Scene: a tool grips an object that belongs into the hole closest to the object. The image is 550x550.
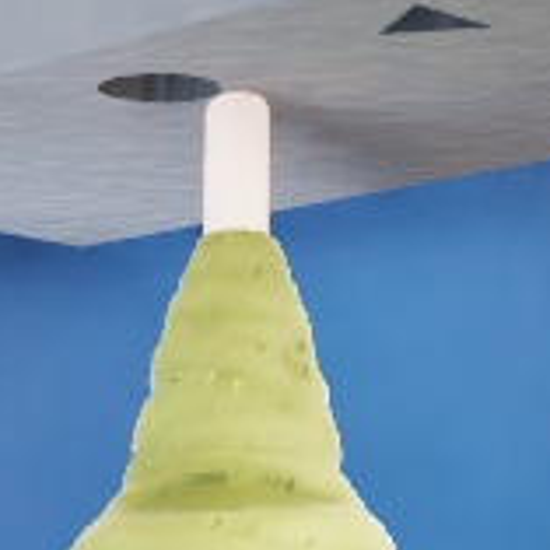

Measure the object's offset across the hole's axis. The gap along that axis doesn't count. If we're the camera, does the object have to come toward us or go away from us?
toward us
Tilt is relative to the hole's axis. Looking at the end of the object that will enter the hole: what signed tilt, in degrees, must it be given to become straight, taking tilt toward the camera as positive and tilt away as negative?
10.3°
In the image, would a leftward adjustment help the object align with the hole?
Yes
